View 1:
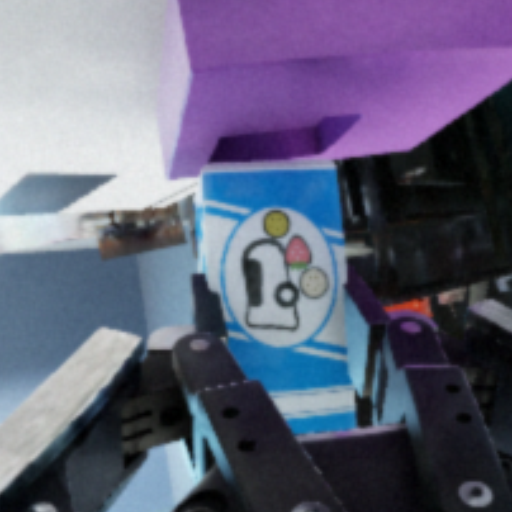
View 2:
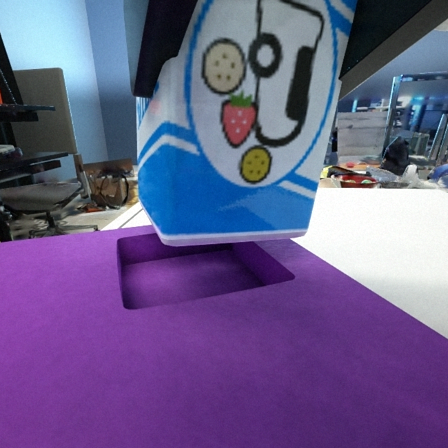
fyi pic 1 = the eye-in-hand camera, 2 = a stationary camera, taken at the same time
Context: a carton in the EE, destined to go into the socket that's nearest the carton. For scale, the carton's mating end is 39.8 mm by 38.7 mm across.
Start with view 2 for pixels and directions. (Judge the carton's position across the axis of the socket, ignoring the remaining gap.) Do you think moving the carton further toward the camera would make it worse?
No
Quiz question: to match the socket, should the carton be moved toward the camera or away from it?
Toward it
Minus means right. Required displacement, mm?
6.1 mm
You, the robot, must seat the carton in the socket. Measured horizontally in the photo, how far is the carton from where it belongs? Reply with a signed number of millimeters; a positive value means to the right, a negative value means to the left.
+6.1 mm
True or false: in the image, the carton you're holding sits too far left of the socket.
False
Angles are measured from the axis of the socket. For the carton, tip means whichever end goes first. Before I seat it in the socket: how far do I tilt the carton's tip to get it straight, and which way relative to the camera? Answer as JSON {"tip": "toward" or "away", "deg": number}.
{"tip": "away", "deg": 1.8}
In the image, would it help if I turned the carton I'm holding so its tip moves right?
Yes
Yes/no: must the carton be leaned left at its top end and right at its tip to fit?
yes
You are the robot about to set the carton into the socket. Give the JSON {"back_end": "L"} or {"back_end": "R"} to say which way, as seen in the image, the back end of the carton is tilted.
{"back_end": "R"}
